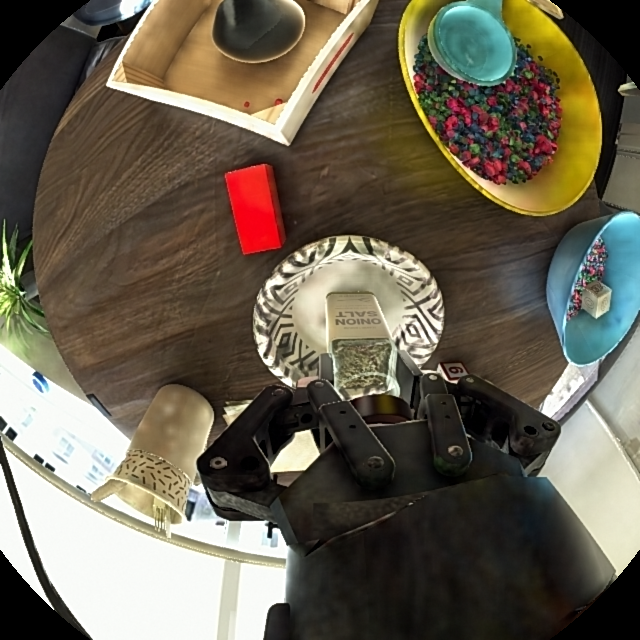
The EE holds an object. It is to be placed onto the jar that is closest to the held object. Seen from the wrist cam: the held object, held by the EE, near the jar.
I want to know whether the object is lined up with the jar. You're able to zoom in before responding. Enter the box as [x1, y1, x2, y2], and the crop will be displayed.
[310, 330, 430, 450]
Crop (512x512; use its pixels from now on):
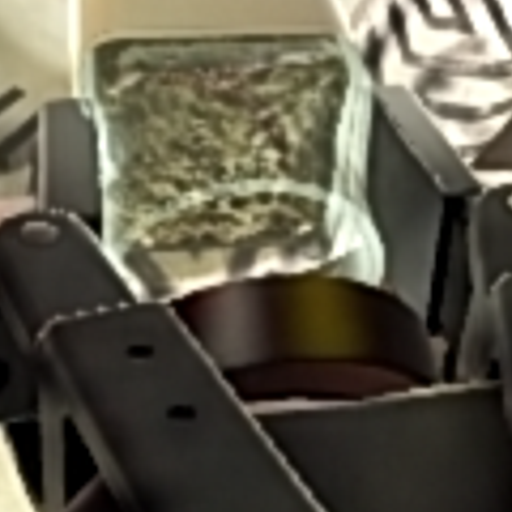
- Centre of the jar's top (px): [242, 288]
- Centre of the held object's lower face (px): [260, 384]
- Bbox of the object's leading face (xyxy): [85, 271, 431, 472]
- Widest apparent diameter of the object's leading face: 348 px
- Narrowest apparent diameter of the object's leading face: 194 px
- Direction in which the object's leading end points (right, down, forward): [0.01, -0.56, 0.83]
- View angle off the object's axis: 56°
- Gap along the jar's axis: 14.3 mm
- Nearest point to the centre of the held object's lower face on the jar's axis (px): [257, 369]
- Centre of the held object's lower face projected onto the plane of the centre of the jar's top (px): [245, 303]

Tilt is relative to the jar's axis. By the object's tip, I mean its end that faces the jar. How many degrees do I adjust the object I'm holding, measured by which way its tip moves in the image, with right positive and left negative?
-2°

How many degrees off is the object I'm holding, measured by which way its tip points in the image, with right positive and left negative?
2°

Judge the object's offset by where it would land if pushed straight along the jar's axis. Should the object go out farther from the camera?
No

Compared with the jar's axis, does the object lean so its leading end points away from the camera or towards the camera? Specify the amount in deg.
Towards, 4°

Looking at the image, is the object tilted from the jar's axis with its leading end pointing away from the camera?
No
